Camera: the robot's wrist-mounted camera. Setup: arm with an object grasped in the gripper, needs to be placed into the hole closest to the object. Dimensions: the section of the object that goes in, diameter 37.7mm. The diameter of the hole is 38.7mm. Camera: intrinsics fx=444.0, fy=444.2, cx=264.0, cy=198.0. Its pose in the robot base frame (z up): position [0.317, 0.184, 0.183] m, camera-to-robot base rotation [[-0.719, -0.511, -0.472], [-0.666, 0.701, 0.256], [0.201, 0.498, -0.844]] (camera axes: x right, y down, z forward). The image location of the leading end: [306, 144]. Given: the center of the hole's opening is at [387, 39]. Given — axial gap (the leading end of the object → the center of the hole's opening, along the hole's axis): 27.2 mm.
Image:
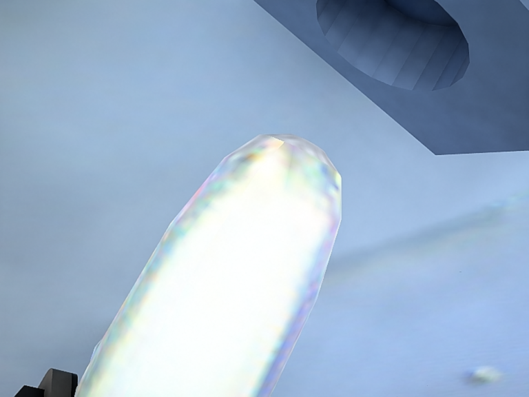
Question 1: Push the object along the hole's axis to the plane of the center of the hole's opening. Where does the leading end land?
[354, 62]
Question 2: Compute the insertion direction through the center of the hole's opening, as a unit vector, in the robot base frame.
[0.00, -0.90, -0.44]
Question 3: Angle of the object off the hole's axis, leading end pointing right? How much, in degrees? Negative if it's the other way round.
-3
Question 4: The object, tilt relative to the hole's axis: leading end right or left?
Left
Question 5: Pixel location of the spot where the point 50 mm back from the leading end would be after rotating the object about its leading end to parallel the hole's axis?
[208, 309]
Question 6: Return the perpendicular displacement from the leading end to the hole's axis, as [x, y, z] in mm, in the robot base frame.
[5.0, -7.4, 15.0]
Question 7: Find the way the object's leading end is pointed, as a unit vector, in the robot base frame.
[0.11, -0.92, -0.37]
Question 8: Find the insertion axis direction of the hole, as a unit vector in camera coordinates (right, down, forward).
[0.51, -0.85, 0.14]
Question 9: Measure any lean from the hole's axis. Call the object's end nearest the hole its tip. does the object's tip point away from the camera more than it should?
no
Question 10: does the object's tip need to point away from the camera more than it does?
yes
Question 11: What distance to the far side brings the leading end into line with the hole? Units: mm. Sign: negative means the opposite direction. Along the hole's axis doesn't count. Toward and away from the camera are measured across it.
-16.9
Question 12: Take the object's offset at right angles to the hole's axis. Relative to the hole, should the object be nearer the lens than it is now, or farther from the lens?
Nearer
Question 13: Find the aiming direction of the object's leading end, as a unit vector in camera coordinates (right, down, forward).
[0.46, -0.89, 0.02]
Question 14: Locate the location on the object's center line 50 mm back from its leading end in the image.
[219, 310]
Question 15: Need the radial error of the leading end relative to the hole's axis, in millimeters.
17.5 mm
